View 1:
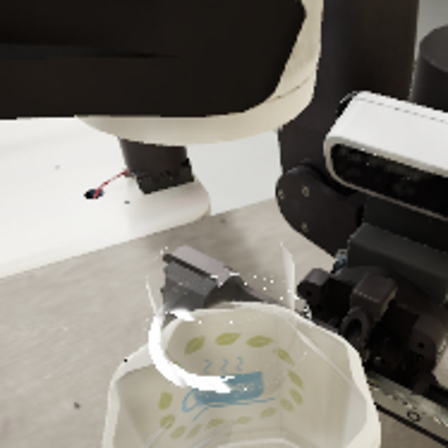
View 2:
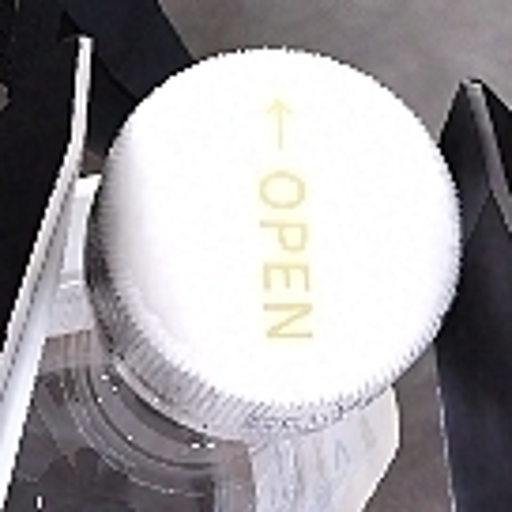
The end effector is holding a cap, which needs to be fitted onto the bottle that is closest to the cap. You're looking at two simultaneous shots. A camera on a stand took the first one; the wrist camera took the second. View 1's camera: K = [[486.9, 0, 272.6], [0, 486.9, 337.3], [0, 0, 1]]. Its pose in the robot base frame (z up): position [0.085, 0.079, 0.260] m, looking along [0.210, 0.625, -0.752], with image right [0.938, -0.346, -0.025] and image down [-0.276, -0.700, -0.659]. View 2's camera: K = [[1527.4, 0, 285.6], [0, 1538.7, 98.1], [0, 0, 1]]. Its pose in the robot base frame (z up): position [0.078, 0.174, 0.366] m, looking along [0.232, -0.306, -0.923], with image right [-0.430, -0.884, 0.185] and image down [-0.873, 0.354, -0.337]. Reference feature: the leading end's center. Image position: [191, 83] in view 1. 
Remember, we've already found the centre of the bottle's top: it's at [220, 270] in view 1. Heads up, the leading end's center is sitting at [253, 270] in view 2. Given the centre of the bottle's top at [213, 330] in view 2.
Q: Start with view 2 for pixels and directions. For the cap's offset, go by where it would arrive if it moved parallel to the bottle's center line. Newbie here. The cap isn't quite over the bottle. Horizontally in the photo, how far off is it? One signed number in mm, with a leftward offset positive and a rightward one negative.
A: +0.7 mm
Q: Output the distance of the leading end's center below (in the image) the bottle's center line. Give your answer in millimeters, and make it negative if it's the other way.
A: 0.7
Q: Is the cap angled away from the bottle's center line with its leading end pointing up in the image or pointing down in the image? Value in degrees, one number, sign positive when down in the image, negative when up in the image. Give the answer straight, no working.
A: 3
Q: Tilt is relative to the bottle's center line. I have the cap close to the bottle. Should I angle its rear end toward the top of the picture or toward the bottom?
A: Bottom
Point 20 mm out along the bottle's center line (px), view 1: [205, 157]
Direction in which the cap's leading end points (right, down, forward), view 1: [-0.03, 0.64, 0.77]
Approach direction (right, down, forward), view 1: [0.03, 0.66, 0.75]
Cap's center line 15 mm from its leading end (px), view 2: [287, 216]
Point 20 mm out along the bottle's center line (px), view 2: [243, 287]
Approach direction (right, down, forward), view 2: [-0.18, 0.34, 0.92]
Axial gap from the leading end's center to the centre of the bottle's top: 29.3 mm
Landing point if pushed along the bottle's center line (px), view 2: [207, 335]
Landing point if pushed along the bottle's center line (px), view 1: [217, 267]
